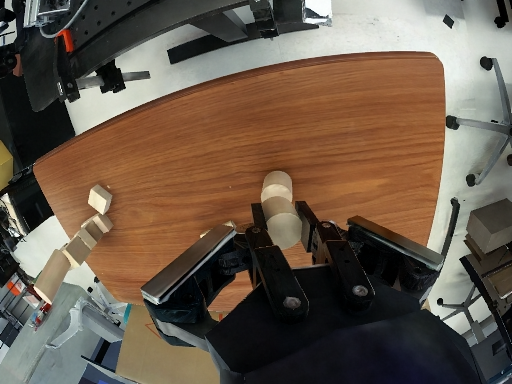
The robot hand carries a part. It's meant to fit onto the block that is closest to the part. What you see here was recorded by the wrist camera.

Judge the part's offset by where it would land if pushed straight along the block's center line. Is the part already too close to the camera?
Yes
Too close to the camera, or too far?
Too close.
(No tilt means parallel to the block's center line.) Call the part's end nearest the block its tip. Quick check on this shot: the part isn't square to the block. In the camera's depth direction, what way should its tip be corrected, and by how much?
Toward the camera, 9.1°
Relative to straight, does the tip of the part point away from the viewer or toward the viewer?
away
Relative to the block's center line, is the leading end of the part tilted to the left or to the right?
left
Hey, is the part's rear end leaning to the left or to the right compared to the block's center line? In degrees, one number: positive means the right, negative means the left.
+11.0
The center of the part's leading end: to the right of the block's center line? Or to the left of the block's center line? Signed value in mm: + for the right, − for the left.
+0.1
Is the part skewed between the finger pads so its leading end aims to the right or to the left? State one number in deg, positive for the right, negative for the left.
-0.1
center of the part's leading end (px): (275, 212)
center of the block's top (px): (276, 198)
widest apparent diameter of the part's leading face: 37 px
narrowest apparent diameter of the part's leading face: 32 px
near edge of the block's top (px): (277, 184)
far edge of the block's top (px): (275, 211)
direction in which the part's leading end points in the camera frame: [-0.09, -0.34, 0.93]
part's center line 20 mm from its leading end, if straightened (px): (274, 228)
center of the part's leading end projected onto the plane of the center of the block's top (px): (277, 193)
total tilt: 14.2 degrees
